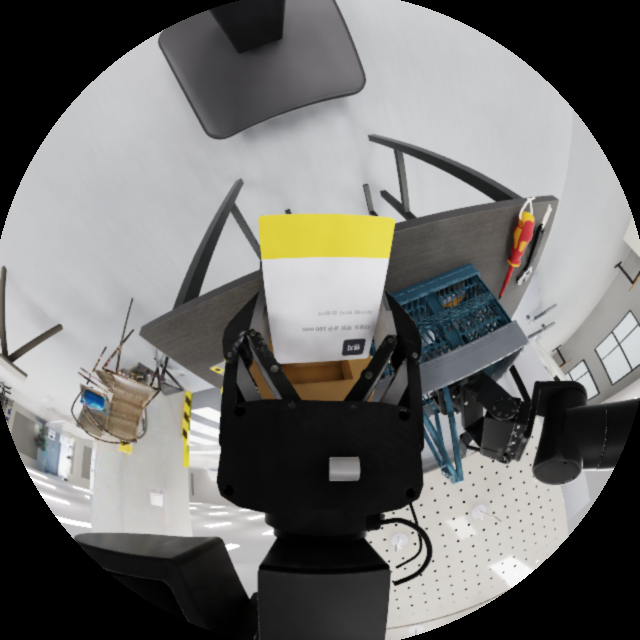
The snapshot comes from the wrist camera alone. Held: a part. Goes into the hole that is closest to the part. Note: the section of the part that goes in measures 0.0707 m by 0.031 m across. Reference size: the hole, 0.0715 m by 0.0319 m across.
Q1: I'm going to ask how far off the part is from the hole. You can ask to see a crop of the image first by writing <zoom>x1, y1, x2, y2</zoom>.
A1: <zoom>140, 110, 440, 410</zoom>
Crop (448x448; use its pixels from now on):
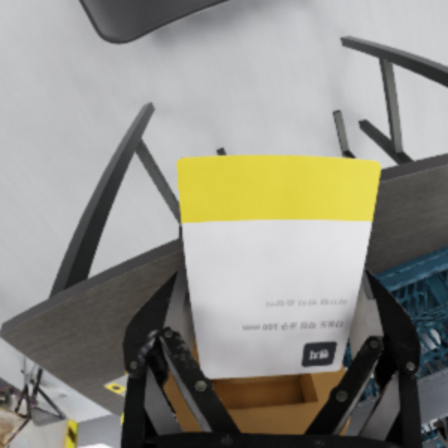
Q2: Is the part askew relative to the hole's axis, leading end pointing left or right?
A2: right
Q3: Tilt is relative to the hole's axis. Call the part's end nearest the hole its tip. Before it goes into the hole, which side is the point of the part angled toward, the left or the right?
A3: It's angled toward the right.
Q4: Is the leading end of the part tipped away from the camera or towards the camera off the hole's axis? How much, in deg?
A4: towards, 10°
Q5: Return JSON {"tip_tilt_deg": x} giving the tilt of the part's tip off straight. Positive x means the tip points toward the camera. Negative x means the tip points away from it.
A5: {"tip_tilt_deg": 10}
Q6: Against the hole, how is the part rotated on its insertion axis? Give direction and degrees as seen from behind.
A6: Clockwise 4°
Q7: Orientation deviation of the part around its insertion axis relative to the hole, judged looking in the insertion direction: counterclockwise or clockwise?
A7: clockwise
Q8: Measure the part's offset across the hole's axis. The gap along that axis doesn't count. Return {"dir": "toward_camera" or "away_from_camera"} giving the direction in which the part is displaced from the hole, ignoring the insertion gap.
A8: {"dir": "toward_camera"}
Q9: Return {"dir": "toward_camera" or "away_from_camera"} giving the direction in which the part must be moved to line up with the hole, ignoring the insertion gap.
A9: {"dir": "away_from_camera"}
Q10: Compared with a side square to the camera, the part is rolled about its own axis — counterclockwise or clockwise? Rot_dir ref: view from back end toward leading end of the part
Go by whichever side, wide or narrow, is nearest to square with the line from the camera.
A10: counterclockwise
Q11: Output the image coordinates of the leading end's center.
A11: [269, 354]
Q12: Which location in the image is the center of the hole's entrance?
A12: [260, 385]
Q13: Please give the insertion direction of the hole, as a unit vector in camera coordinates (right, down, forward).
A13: [-0.14, 0.65, 0.75]
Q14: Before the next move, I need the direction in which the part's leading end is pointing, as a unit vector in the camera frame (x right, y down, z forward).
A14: [-0.03, 0.79, 0.61]
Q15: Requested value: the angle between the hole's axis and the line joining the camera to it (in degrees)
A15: 30°
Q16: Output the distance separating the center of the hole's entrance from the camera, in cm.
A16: 22.0 cm
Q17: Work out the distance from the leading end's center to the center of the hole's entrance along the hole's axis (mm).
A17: 41.5 mm
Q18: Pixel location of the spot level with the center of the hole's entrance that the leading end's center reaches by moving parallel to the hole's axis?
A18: [260, 390]
